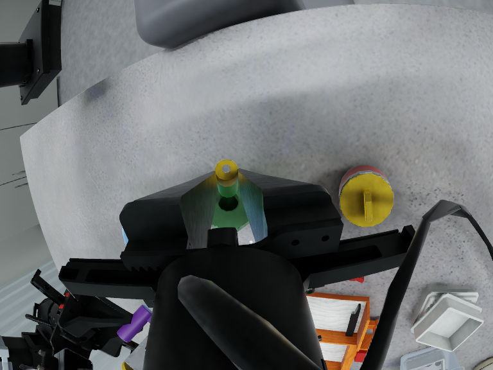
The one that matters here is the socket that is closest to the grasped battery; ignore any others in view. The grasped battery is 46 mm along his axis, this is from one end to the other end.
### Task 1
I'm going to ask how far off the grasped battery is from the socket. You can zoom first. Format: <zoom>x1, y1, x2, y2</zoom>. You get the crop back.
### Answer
<zoom>190, 150, 290, 250</zoom>
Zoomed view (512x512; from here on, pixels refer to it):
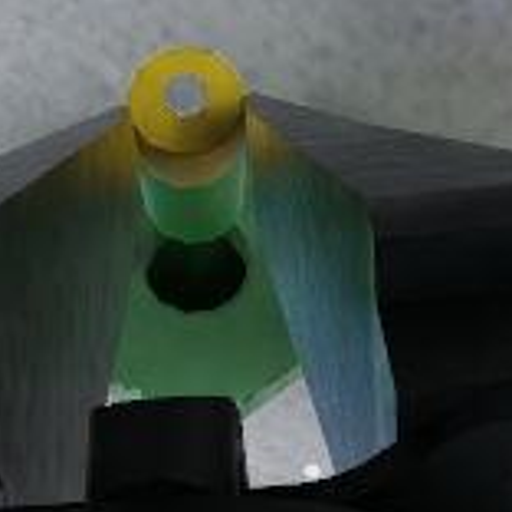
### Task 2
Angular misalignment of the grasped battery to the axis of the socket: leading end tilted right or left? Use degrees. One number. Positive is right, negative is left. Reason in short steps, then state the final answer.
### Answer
Leading end at [194, 197]
30 mm back along its center line: [188, 135]
If it were straight, that would be at [189, 137]
The difference has a component of 0.8 px left
At about 6.8 px/mm, that's 0.8 / 6.8 = 0.1 mm
Its tail end leans asin(0.1 / 30) = 0° that way
=> 0
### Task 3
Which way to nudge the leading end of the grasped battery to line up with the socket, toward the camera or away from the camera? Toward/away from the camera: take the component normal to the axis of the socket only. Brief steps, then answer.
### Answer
Leading end at [194, 197], socket at [194, 258]
Gap along the axis ≈ 13.4 mm
Pushed straight in, it lands at [195, 219]
Its miss has a component of 38.6 px away from the camera
Scale that way ≈ 5.41 px/mm
Offset = 38.6 / 5.41 = 7.1 mm
=> Toward
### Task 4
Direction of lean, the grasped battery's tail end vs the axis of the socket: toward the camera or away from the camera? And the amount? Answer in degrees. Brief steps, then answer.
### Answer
Leading end at [194, 197]
30 mm back along its center line: [188, 135]
If it were straight, that would be at [189, 137]
The difference has a component of 2.5 px away from the camera
At about 6.44 px/mm, that's 2.5 / 6.44 = 0.4 mm
Its tail end leans asin(0.4 / 30) = 1° that way, so its leading end points toward the camera
=> Away, 1 deg
